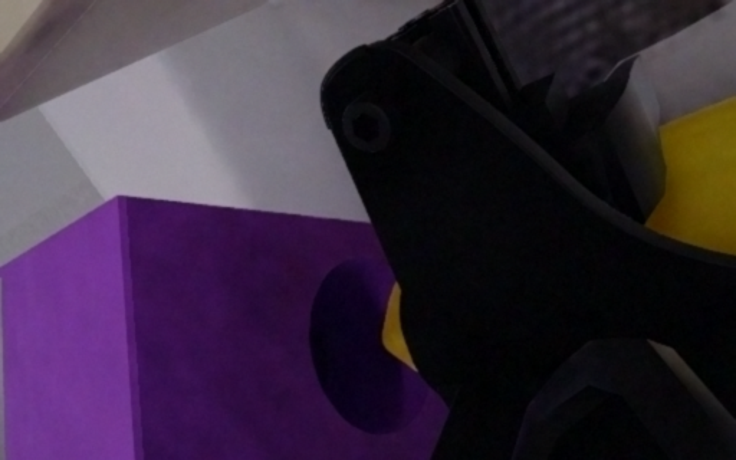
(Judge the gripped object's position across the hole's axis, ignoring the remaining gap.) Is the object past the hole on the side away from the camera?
No

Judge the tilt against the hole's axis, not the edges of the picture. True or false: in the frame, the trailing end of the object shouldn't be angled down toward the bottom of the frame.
False

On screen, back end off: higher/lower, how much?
Higher, 9°

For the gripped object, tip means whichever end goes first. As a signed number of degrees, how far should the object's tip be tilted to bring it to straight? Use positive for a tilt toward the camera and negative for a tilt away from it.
-21°

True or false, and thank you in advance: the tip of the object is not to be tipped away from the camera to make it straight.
False
